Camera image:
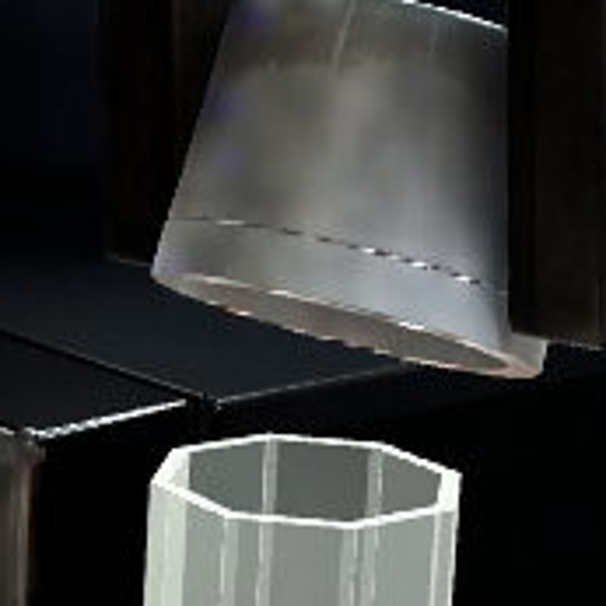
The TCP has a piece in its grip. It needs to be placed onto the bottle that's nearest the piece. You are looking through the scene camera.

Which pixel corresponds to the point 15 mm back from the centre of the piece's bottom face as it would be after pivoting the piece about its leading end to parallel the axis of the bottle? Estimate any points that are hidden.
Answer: (356, 134)
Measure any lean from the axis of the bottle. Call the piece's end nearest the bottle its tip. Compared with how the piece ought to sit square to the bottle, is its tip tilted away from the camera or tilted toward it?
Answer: Toward it
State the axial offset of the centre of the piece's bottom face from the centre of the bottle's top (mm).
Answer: 12.7 mm
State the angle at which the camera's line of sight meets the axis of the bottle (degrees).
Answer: 73°
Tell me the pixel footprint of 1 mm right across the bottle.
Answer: 12.7
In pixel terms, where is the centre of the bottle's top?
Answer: (309, 478)
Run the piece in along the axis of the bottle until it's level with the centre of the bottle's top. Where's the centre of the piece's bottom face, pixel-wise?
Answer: (333, 488)
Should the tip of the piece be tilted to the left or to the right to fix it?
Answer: The tip should be tilted to the right.
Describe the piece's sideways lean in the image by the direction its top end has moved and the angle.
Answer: Right, 11°
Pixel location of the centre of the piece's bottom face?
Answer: (343, 328)
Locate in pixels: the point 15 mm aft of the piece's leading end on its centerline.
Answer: (391, 141)
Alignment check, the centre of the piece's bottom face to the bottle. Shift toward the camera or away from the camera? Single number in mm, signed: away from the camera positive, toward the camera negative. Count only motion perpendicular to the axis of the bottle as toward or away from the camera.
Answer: 2.3
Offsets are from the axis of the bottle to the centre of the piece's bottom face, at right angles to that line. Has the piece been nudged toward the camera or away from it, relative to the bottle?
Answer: Toward it
